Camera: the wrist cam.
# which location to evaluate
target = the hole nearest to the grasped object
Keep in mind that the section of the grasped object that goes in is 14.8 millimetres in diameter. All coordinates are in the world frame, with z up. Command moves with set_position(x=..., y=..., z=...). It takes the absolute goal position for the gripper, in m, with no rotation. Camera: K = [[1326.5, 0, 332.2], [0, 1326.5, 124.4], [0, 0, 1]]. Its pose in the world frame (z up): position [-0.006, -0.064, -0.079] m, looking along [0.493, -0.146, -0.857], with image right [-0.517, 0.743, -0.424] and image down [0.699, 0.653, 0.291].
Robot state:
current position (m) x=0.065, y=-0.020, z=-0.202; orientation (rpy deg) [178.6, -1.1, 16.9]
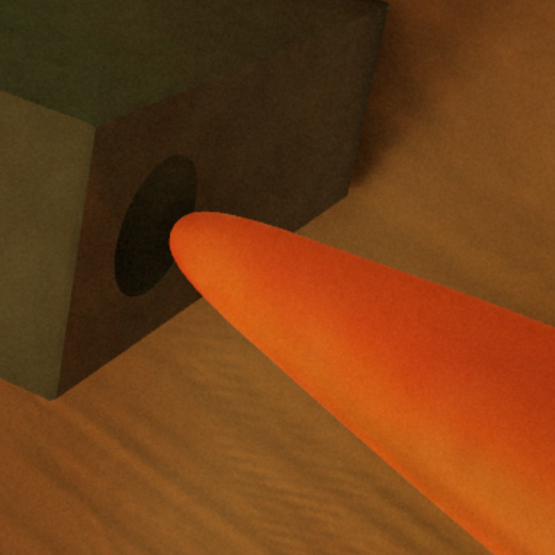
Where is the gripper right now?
x=0.065, y=-0.020, z=-0.202
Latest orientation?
[178.6, -1.1, 16.9]
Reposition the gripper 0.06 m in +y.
set_position(x=0.065, y=0.040, z=-0.202)
